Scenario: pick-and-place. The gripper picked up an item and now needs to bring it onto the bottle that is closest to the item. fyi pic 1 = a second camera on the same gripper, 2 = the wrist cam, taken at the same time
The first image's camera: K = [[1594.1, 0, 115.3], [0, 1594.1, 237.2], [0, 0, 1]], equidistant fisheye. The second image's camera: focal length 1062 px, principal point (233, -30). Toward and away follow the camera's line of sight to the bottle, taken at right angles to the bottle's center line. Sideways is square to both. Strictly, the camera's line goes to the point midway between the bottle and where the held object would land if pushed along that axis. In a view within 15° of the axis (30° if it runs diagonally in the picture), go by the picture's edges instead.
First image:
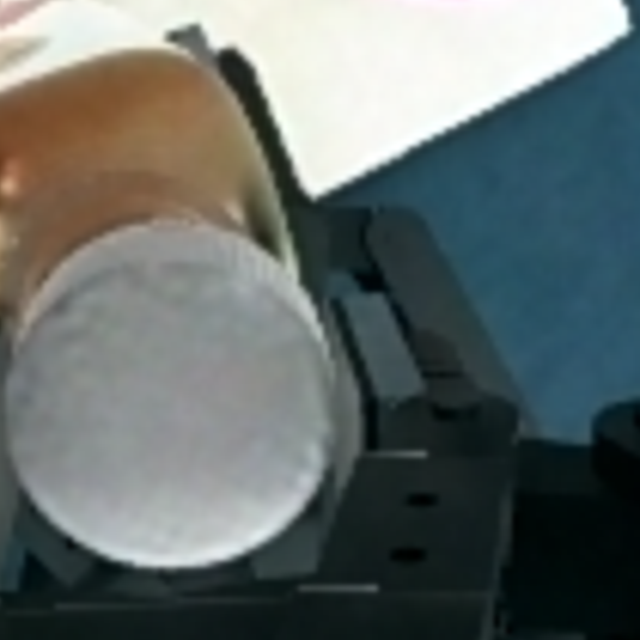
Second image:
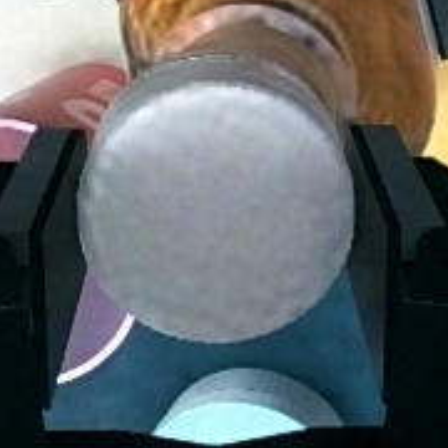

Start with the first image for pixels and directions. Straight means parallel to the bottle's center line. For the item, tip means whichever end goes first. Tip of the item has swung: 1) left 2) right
2
